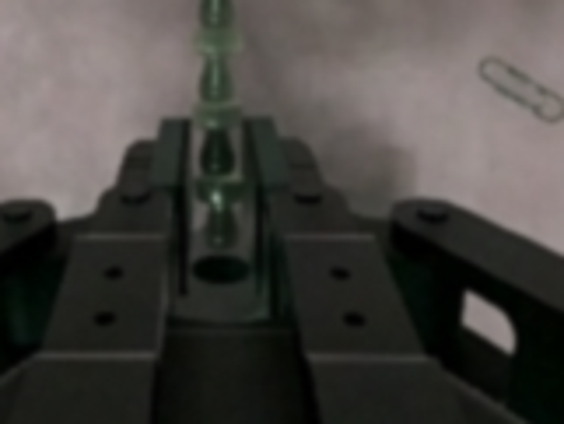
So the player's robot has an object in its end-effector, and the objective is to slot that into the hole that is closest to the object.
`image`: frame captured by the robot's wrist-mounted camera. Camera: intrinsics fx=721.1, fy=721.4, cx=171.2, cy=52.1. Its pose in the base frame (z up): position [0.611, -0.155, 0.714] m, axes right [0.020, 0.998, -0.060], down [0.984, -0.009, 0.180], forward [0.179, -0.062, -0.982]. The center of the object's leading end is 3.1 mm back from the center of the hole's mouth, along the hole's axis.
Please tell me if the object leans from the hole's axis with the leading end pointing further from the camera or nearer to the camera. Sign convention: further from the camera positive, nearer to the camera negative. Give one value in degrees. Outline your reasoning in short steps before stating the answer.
If it were straight, the object would be seen about 65° from end-on
It's seen about 71° from end-on
Its rear end leans 71 - 65 = 6° further from the camera, so its leading end points nearer to the camera
So: -6

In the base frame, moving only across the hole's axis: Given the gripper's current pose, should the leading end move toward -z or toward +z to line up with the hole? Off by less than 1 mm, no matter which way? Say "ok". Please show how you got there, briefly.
Move to the right ≈ 0.0 mm, along [0.00, 1.00, 0.00]
Move further from the camera ≈ -3.8 mm, along [0.00, 0.00, -1.00]
z: 0.0 × 0.0 + -3.8 × -1.0 = 3.8 mm
So: +z

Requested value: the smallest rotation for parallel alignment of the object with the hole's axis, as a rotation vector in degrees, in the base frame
[0, 7, 0]

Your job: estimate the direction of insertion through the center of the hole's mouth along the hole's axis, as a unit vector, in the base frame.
[1.00, 0.00, 0.00]

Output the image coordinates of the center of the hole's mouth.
(221, 269)

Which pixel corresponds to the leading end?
(221, 247)

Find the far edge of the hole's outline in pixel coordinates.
(221, 254)

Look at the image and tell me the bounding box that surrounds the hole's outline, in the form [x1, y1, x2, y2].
[190, 254, 252, 284]

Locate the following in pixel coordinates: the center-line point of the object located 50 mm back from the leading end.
(218, 22)

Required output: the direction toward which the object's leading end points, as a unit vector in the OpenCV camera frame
[0.02, 1.00, 0.06]

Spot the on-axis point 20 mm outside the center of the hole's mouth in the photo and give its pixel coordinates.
(220, 181)

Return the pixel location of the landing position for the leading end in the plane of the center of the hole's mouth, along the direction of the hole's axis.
(221, 260)
